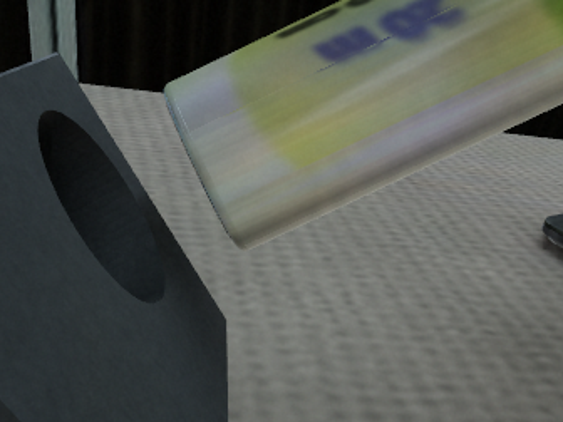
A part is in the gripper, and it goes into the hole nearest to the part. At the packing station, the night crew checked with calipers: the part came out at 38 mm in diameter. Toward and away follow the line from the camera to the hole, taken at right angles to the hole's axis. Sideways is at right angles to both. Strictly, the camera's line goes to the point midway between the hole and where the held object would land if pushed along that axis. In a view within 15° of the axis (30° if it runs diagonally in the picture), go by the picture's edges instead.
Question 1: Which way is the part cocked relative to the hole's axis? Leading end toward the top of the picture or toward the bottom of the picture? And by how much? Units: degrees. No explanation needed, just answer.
up, 2°
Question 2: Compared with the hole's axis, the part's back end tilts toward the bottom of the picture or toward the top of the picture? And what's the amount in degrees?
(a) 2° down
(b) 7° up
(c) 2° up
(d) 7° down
a
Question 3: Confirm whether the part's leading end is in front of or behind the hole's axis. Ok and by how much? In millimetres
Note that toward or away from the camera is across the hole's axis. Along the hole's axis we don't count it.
behind, 20.1 mm
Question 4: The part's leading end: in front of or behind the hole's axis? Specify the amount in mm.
behind, 20.1 mm
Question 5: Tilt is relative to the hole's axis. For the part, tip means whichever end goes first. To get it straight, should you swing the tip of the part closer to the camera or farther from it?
farther
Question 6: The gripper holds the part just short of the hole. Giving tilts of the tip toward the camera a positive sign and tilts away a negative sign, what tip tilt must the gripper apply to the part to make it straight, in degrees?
-6°
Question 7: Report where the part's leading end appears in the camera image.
(201, 174)
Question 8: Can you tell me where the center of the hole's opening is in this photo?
(109, 209)
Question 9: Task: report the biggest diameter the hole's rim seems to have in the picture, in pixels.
221 px
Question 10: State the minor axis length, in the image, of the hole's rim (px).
67 px
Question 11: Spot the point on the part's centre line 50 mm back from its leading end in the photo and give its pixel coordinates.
(413, 74)
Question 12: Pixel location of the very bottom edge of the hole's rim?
(161, 299)
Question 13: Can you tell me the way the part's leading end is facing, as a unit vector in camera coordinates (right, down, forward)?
[-0.91, 0.42, 0.03]
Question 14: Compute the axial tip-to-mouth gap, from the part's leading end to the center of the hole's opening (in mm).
15.3 mm
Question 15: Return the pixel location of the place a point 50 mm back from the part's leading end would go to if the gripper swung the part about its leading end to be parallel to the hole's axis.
(416, 62)
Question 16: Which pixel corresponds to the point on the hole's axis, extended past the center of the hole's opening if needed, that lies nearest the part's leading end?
(181, 171)
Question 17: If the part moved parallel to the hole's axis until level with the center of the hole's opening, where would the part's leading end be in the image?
(140, 206)
